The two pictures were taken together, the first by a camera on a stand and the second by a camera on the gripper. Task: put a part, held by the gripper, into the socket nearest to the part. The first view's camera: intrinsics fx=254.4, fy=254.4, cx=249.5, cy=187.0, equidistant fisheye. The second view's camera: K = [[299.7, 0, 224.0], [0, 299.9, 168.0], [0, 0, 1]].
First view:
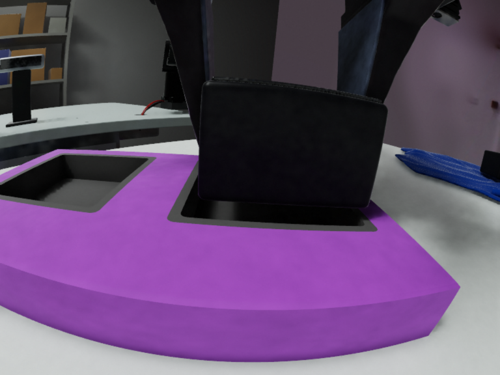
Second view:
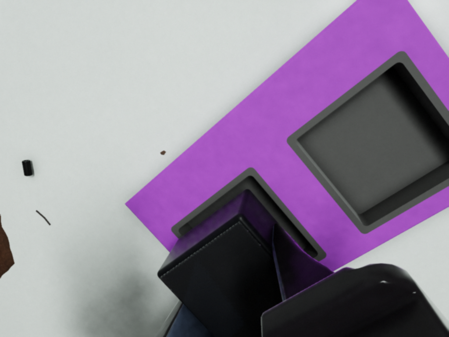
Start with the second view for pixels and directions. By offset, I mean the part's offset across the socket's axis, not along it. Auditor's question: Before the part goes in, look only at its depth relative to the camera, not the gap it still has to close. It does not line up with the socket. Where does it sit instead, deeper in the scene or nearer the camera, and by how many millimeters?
Deeper in the scene, 3 mm
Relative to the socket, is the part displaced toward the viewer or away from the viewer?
Away from the viewer
